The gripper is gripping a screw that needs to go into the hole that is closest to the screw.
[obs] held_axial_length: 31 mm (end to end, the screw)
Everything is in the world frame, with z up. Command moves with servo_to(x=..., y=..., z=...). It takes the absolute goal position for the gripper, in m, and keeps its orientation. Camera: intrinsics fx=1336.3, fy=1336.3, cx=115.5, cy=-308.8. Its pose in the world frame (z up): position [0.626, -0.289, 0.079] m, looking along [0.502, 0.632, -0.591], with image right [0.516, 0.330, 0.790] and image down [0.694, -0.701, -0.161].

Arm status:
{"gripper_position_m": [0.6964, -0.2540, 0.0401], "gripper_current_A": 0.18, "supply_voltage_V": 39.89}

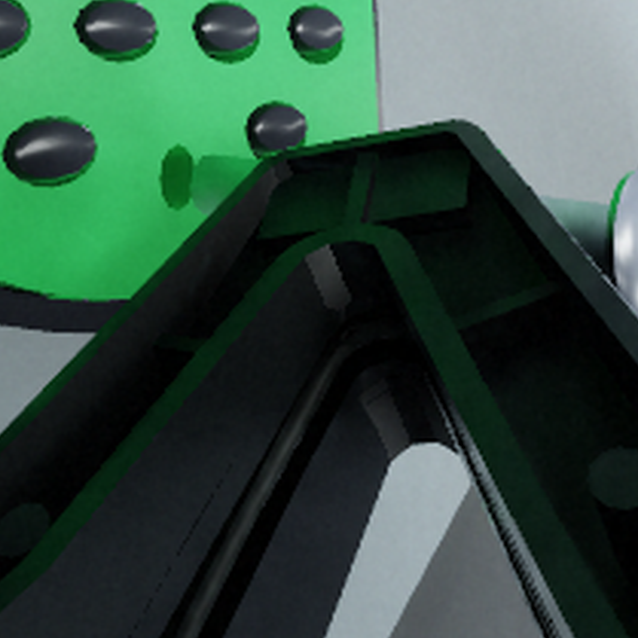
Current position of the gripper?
[0.6964, -0.2540, 0.0401]
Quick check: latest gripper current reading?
0.18 A
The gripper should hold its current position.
servo_to(x=0.6964, y=-0.2540, z=0.0401)
